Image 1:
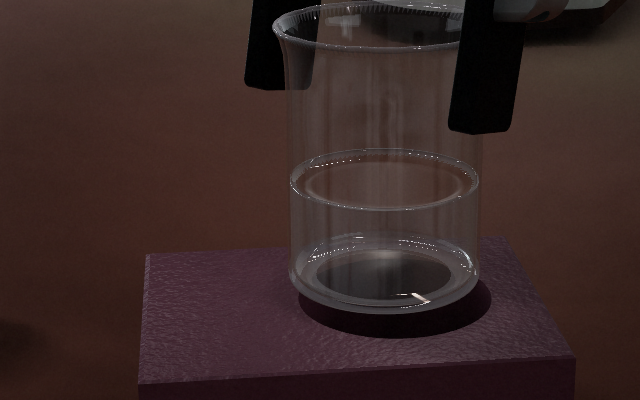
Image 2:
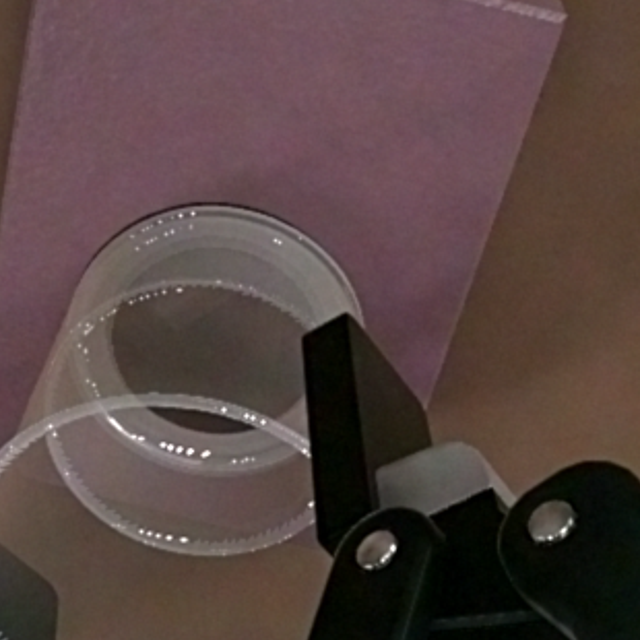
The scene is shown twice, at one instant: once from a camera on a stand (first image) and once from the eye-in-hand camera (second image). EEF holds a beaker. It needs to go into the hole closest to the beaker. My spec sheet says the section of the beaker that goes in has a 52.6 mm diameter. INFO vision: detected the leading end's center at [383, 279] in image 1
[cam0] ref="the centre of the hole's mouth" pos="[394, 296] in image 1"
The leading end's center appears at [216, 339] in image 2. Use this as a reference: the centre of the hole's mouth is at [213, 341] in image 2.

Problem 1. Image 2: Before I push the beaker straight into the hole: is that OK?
Not yet. Move the beaker 3.0 mm farther from the camera. Then guide it straight in.
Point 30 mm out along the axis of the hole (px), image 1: [394, 194]
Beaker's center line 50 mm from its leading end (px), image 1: [384, 104]
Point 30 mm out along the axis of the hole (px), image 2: [194, 423]
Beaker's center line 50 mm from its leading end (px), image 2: [186, 497]
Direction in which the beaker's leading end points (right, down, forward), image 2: [0.12, -0.51, 0.85]
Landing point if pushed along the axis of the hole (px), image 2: [218, 326]
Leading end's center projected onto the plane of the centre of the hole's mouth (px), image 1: [383, 296]
